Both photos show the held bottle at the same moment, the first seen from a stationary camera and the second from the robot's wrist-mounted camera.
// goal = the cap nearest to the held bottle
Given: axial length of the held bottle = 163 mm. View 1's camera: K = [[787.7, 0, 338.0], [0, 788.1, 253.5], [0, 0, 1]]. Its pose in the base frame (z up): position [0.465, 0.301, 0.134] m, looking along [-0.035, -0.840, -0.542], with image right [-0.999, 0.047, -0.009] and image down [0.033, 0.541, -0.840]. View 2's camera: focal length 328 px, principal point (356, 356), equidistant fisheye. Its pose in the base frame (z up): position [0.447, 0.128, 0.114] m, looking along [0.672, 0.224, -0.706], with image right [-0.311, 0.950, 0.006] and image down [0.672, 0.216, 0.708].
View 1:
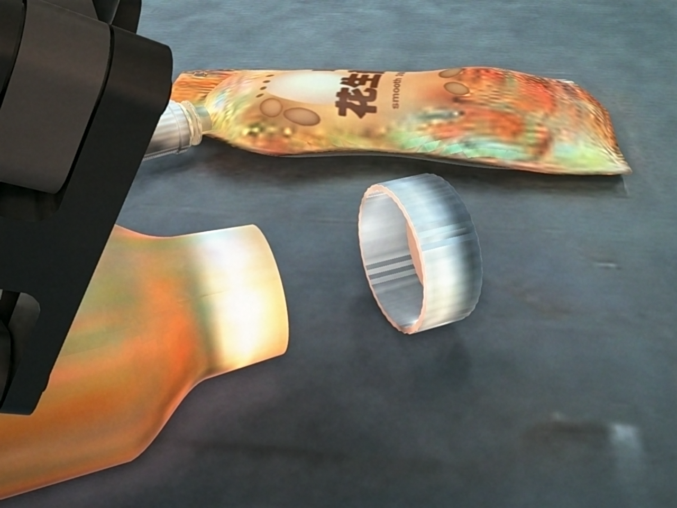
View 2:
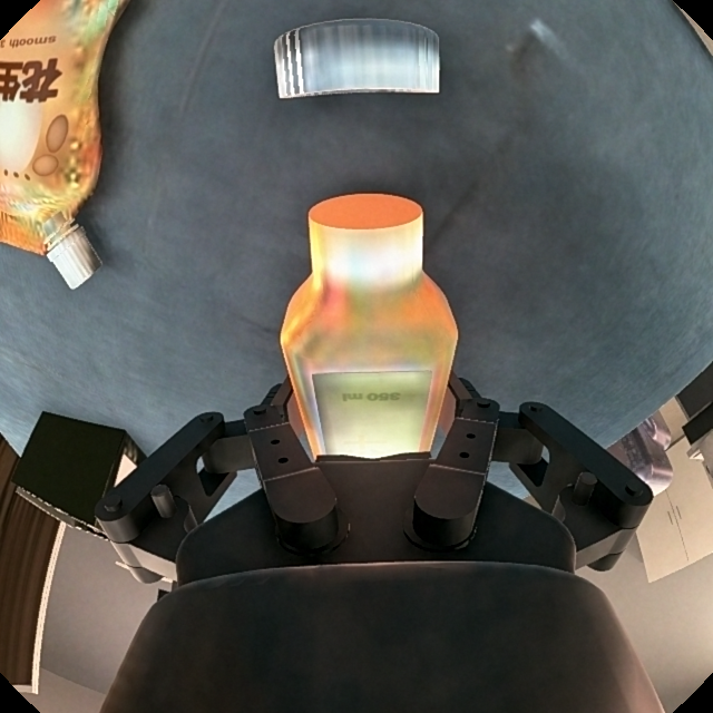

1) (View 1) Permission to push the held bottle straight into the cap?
Yes. It's lined up and straight, so push it straight in.
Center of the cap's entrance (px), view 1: (389, 259)
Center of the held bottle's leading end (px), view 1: (265, 289)
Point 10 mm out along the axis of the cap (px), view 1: (355, 268)
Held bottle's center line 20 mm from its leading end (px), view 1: (186, 308)
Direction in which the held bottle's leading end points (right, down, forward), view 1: [0.92, -0.21, 0.34]
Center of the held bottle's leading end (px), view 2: (365, 208)
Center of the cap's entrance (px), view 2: (359, 90)
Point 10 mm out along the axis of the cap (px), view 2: (360, 125)
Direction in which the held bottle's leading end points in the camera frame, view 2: [-0.04, -0.72, -0.70]
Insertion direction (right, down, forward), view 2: [-0.04, -0.71, -0.71]
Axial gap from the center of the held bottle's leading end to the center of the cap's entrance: 34.7 mm
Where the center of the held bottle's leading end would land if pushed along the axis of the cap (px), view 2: (360, 90)
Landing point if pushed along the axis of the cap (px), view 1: (390, 258)

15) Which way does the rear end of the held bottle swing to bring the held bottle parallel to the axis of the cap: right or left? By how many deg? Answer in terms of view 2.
0.0 degrees
